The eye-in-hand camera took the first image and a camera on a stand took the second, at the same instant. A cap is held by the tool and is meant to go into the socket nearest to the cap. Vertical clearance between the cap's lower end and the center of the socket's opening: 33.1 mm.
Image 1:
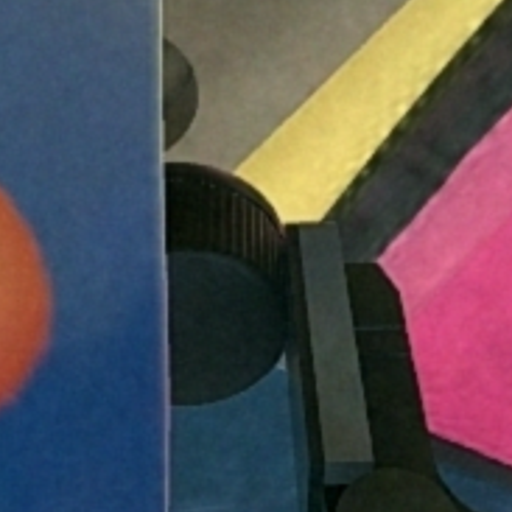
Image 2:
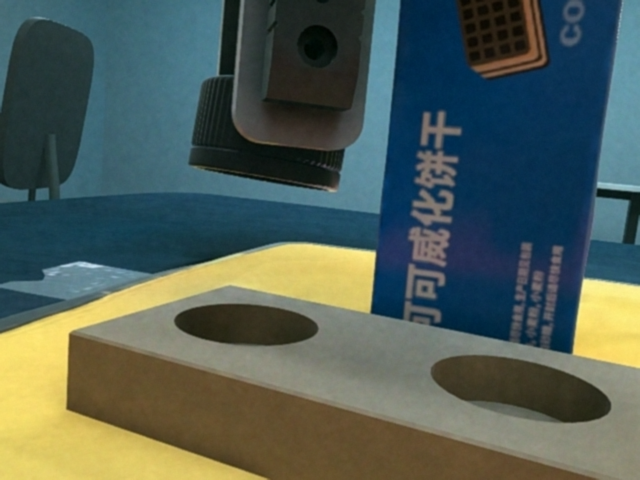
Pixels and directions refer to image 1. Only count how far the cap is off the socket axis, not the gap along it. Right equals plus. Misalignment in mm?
11 mm
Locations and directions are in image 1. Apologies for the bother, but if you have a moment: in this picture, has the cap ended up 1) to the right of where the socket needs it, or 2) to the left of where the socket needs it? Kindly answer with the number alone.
1
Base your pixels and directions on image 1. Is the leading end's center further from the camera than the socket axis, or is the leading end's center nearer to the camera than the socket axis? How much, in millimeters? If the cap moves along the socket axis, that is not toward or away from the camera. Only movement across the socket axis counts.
0 mm
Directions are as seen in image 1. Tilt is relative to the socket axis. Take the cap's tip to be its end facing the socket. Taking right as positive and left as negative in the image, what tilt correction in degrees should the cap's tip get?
-4°
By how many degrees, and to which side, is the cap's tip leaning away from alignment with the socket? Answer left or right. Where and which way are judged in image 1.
4 degrees, right
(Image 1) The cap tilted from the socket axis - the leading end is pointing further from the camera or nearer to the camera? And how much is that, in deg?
Further, 6 degrees
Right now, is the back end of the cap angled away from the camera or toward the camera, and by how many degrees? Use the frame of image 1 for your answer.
Toward the camera, 6 degrees
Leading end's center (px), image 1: (179, 244)
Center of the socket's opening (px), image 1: (101, 98)
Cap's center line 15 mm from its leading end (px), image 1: (176, 321)
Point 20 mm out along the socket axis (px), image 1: (100, 182)
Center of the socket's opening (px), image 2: (247, 322)
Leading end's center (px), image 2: (263, 179)
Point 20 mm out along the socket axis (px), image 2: (254, 235)
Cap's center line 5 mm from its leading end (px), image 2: (267, 154)
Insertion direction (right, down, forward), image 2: [-0.09, 0.99, 0.14]
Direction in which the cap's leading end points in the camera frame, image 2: [-0.17, 0.98, 0.05]
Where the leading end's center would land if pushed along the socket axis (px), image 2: (251, 338)
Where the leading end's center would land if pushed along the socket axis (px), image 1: (169, 97)
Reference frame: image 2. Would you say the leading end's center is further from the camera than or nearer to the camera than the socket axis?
Nearer
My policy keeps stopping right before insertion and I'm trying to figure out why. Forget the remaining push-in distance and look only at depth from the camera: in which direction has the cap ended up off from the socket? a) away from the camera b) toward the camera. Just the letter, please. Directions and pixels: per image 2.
b
